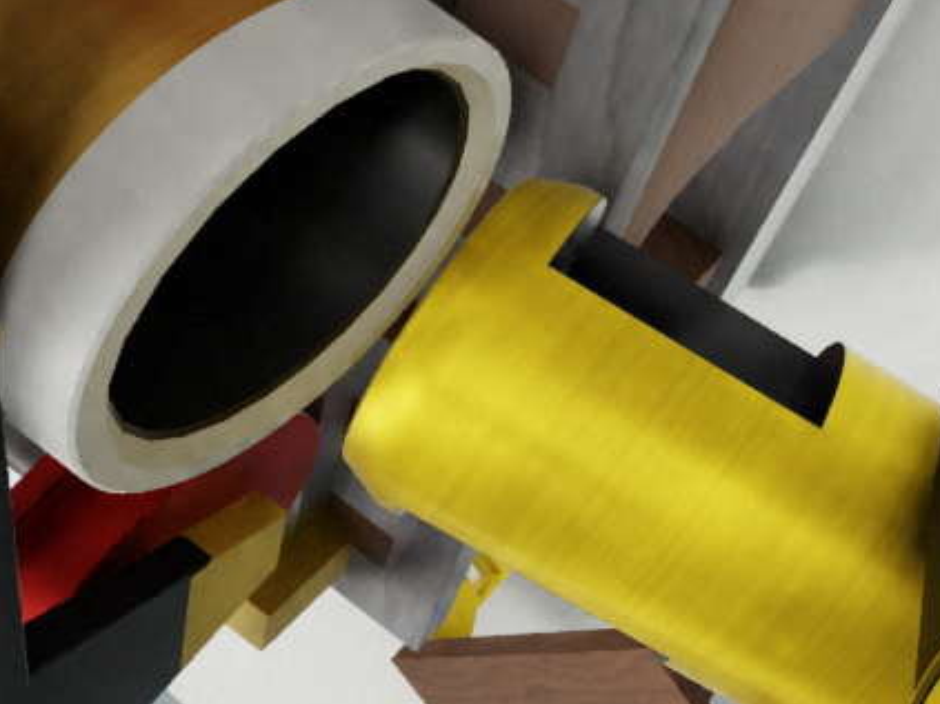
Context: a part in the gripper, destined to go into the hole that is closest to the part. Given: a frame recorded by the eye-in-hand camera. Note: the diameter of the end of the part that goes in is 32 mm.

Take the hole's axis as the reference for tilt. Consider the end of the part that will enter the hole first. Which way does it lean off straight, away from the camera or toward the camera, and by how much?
Toward the camera, 8°

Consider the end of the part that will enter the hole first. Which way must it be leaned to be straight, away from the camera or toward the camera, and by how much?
Away from the camera, 8°

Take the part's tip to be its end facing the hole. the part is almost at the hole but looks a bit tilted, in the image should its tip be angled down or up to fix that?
its tip should be angled up.

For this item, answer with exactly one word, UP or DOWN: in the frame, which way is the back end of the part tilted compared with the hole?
UP

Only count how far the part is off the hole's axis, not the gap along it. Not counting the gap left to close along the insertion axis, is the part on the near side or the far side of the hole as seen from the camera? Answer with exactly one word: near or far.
far

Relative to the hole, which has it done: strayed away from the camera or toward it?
away

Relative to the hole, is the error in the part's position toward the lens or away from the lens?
Away from the lens
